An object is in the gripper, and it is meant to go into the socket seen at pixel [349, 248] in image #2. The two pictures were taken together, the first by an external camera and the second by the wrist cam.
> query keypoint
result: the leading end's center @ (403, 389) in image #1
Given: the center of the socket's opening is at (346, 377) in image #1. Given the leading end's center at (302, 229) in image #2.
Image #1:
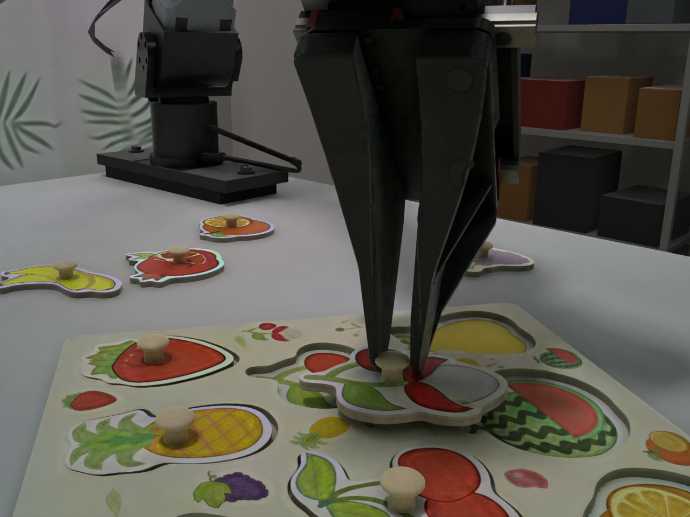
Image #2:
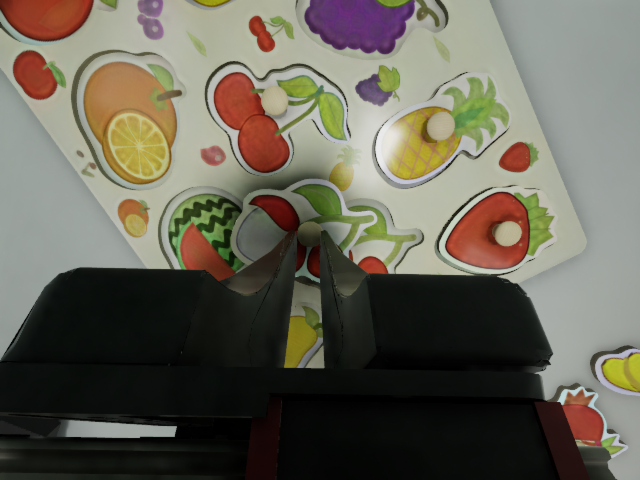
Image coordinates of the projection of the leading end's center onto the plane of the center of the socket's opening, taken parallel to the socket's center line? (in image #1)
(403, 399)

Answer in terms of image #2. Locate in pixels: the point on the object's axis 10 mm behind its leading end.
(301, 233)

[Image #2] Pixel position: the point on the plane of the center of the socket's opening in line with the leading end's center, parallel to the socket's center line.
(303, 228)

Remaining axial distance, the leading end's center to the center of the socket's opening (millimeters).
4.3 mm

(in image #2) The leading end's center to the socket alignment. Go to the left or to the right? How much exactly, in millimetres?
25.5 mm right

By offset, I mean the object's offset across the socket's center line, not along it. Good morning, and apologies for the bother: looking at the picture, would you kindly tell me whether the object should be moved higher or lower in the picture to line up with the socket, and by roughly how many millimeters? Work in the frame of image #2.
Lower, by 11.5 mm

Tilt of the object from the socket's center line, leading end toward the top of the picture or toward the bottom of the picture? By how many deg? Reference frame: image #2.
1° down

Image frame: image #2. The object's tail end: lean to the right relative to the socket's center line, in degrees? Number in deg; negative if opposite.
1

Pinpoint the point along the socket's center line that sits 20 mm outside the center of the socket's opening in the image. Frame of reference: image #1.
(347, 332)

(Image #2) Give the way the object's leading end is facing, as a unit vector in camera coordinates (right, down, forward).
[0.00, -0.21, 0.98]

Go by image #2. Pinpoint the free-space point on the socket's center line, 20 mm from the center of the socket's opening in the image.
(352, 258)
